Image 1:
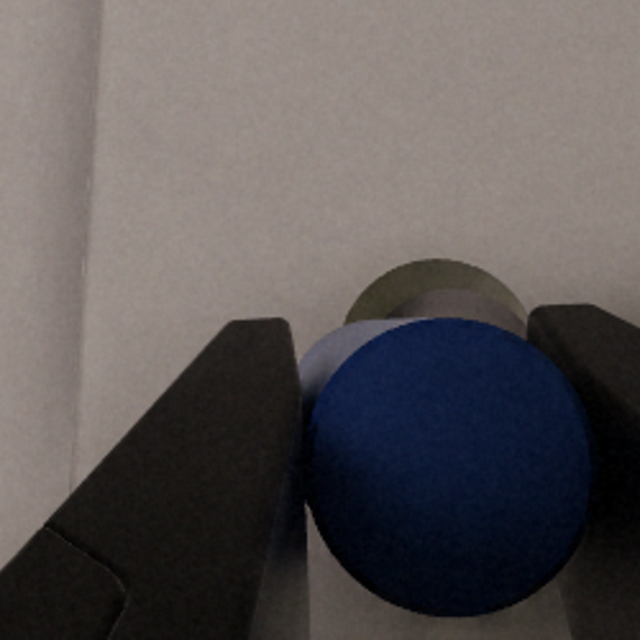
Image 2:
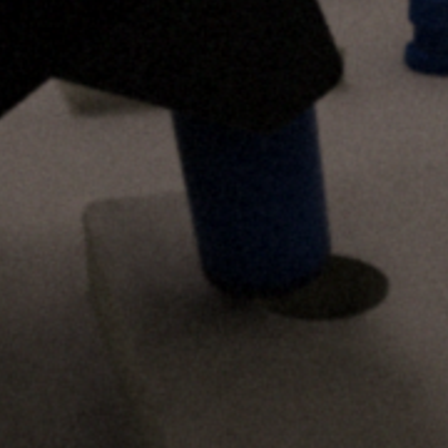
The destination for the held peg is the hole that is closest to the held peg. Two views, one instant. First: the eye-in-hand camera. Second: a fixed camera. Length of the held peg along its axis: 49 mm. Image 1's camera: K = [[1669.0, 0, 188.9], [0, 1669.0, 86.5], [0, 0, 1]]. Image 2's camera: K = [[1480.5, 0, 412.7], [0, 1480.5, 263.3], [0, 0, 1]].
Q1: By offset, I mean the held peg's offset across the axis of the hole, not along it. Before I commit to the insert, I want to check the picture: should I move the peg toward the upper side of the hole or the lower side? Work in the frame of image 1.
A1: Move it toward the upper side in the picture.
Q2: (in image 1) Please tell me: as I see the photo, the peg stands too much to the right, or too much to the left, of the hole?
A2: Too much to the left
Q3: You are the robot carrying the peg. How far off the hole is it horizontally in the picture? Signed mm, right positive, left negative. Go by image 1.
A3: -4.7 mm
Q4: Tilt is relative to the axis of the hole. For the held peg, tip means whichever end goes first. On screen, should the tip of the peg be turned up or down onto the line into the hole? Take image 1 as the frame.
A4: down
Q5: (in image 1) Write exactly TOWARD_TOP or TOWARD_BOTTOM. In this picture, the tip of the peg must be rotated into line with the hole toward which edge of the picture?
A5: TOWARD_BOTTOM
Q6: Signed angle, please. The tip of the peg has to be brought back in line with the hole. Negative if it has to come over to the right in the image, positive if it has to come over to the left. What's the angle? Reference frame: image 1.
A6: -12.0°
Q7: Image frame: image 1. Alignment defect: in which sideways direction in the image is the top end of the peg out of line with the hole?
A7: Right
